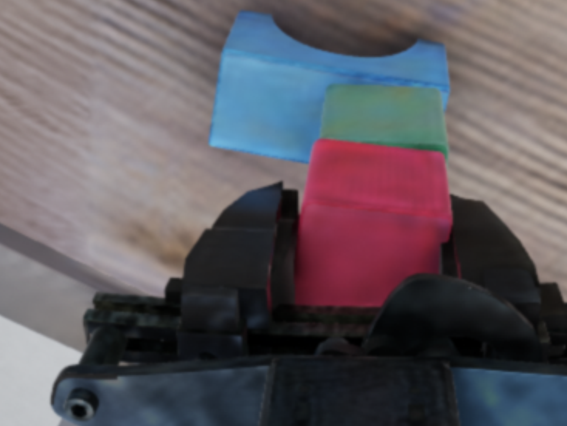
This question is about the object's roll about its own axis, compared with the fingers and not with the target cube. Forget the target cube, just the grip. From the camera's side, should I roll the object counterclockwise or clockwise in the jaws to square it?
counterclockwise
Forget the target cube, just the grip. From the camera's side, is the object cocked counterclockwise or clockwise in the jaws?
clockwise
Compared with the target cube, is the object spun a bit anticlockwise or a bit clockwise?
clockwise
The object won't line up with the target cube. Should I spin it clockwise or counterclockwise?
Spin it 6° counterclockwise.
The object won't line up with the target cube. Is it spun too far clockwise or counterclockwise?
It's spun 6° too far clockwise.
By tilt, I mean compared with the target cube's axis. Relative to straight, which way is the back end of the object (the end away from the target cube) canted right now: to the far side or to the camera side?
Camera side
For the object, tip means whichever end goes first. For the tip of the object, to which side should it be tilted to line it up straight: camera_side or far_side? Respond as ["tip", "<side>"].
["tip", "camera_side"]
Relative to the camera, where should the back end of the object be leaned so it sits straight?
Away from the camera
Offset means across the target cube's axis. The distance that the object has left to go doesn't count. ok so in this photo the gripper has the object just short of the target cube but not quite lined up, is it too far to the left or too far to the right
too far to the left
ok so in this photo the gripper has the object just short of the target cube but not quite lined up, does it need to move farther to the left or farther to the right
farther to the right
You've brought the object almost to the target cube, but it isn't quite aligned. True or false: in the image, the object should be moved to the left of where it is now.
False
